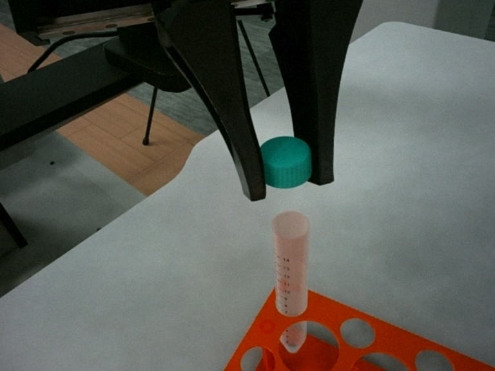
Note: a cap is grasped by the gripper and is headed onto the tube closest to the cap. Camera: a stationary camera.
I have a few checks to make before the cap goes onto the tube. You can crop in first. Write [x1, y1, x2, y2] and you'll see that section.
[210, 120, 340, 250]
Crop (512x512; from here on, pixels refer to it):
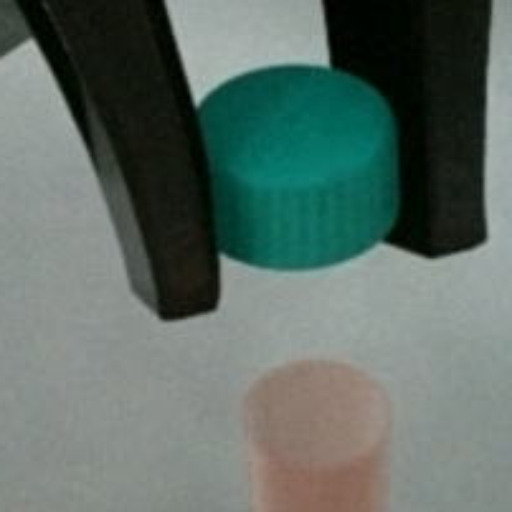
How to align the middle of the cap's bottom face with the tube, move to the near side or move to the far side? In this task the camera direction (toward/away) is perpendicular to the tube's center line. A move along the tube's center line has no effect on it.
Near side
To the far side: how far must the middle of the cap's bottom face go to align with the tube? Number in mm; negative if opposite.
-4.2
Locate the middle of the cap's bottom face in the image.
(294, 203)
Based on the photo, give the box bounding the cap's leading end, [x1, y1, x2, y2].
[190, 140, 399, 272]
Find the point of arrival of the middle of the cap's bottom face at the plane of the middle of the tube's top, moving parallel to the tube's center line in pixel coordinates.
(299, 386)
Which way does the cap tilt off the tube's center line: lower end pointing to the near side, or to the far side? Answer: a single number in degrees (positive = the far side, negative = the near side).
-1
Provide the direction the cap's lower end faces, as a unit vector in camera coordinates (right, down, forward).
[0.08, 0.75, 0.65]
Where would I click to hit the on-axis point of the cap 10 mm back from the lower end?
(292, 123)
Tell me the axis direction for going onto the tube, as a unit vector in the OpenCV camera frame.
[0.08, 0.74, 0.66]
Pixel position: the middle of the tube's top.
(316, 413)
